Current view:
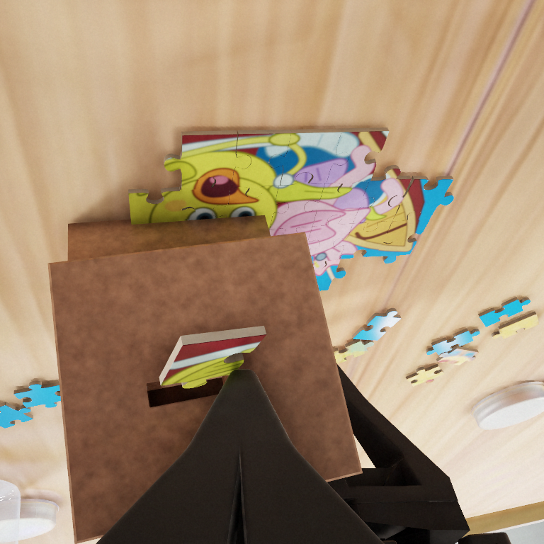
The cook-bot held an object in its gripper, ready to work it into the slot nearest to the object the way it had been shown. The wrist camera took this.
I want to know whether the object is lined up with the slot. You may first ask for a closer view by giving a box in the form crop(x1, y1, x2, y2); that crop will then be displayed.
crop(110, 290, 290, 470)
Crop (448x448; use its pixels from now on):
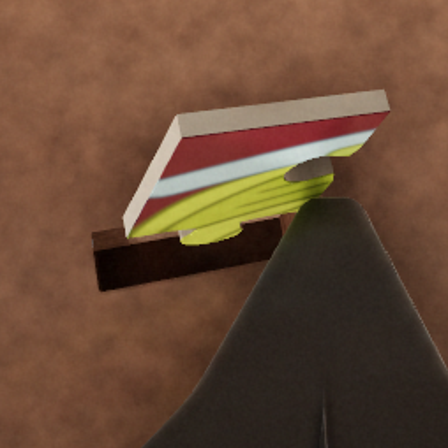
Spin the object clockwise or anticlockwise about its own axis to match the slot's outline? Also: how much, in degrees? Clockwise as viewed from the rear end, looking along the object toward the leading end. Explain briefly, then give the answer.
Across its leading end, its midline runs from (175,238) to (232,228)
Matched to the slot, that would run from (175,237) to (233,229)
So it's rolled about 1° anticlockwise
So: clockwise, 1°
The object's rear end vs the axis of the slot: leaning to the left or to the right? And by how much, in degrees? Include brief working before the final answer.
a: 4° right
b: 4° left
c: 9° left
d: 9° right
Leading end at (204,233)
20 mm back along its center line: (267,141)
If it were straight, that would be at (222,198)
The difference has a component of 43.1 px to the right
At about 14.28 px/mm, that's 43.1 / 14.28 = 3.0 mm
Its rear end leans asin(3.0 / 20) = 9° that way, so its leading end points to the left
So: d
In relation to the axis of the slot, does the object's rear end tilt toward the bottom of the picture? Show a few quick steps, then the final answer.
Leading end at (204,233)
20 mm back along its center line: (267,141)
If it were straight, that would be at (222,198)
The difference has a component of 60.1 px toward the top of the picture
At about 14.17 px/mm, that's 60.1 / 14.17 = 4.2 mm
Its rear end leans asin(4.2 / 20) = 12° that way, so its leading end points toward the bottom of the picture
So: no
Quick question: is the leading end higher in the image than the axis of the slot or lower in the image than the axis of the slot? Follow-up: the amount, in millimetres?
lower, 0.1 mm
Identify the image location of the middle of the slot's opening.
(201,242)
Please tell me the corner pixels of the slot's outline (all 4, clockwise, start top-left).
(90,232), (298,195), (309,252), (99,292)
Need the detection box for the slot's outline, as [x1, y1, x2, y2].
[90, 195, 309, 292]
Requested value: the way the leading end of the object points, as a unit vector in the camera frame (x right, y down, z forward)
[-0.34, 0.49, 0.80]
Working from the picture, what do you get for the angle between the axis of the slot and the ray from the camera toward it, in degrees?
7°
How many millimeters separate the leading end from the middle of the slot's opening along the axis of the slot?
Hard to tell from nearly end-on: probably 0 to 10 mm. A side view would settle it.
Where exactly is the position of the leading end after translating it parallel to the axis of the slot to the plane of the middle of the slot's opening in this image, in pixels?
(198,243)
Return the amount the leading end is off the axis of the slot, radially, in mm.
0.2 mm
